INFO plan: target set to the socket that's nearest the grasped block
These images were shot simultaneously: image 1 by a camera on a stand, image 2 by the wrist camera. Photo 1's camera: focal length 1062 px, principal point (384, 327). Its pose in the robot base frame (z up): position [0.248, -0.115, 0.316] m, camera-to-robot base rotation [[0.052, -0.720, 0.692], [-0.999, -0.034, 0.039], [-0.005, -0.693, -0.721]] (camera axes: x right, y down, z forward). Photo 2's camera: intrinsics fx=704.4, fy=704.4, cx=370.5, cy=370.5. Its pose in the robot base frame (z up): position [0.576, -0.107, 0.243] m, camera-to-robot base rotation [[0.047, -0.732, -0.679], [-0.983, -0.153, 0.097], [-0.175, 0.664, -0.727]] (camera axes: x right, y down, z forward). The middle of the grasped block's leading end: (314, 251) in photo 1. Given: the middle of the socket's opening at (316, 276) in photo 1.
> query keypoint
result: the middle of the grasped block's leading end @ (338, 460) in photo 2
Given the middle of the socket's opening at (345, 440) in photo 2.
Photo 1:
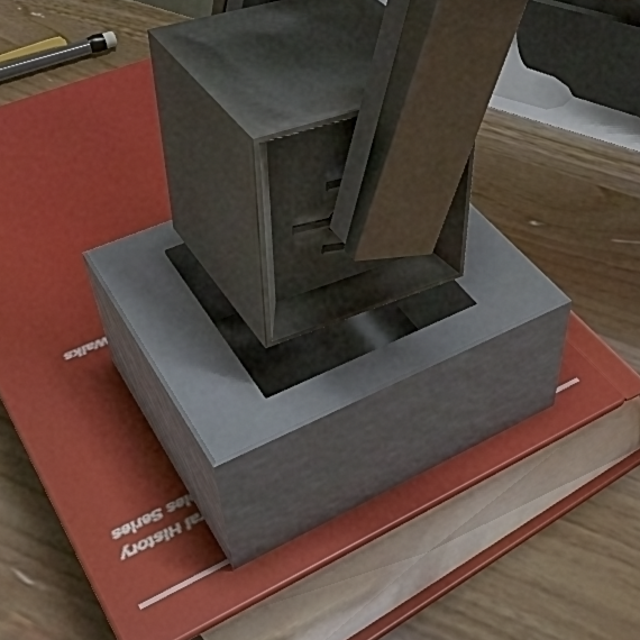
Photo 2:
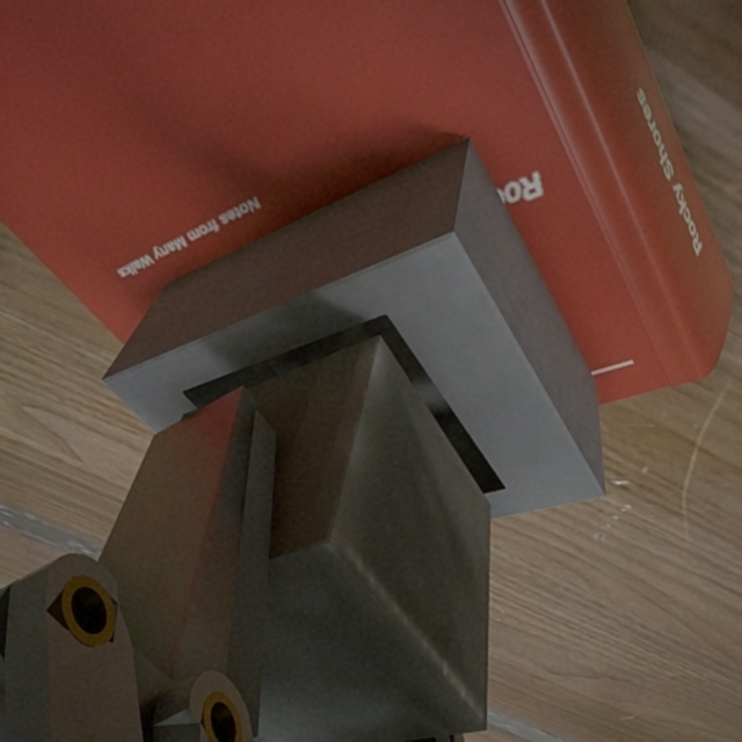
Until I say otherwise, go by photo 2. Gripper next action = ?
Tilt the grasped block's back end 6 deg further from the camera, pivoting on its leading end. Then guide it straight in.
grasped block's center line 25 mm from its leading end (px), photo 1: (312, 165)
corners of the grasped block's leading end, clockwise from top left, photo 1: (172, 226), (354, 172), (464, 276), (266, 348)
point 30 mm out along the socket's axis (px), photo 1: (309, 183)
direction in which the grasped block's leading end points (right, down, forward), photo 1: [-0.02, 0.76, 0.65]
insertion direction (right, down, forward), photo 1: [0.00, 0.69, 0.72]
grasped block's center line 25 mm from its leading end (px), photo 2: (316, 542)
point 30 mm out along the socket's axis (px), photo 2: (317, 542)
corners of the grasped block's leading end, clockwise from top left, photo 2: (183, 413), (379, 333), (491, 506), (307, 555)
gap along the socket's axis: 8 mm
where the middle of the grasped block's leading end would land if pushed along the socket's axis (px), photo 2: (344, 436)
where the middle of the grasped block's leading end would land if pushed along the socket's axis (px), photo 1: (316, 273)
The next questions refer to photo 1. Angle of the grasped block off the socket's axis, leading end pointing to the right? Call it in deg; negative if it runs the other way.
-2
